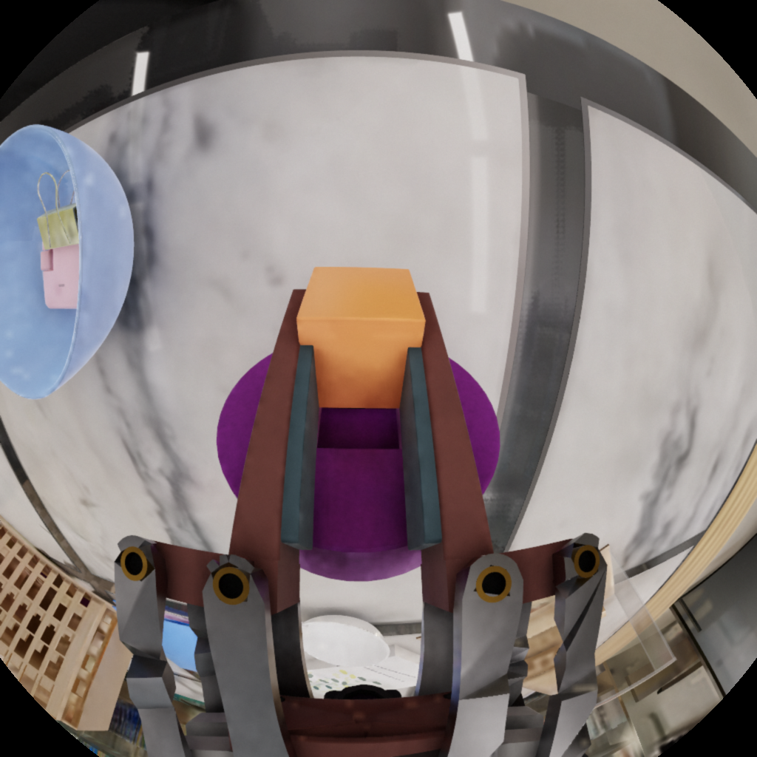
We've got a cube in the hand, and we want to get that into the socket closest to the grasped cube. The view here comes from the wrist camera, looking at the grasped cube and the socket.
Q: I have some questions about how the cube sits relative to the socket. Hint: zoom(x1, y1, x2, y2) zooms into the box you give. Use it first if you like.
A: zoom(180, 270, 460, 550)
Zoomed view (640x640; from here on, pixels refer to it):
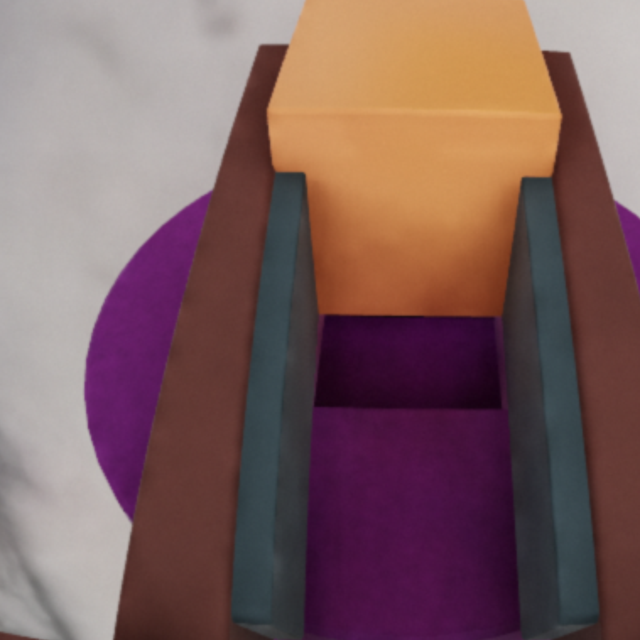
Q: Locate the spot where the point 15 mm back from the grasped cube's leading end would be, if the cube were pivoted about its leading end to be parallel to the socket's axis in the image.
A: (412, 137)
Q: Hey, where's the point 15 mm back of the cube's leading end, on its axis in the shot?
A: (412, 136)
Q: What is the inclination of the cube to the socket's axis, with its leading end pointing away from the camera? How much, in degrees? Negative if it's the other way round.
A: 0
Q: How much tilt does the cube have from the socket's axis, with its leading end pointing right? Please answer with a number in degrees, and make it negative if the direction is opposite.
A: 0
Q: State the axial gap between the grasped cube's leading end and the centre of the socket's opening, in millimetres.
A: 15.9
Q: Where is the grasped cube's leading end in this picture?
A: (410, 234)
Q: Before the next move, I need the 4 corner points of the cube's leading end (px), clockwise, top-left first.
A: (316, 168), (505, 171), (529, 319), (290, 316)
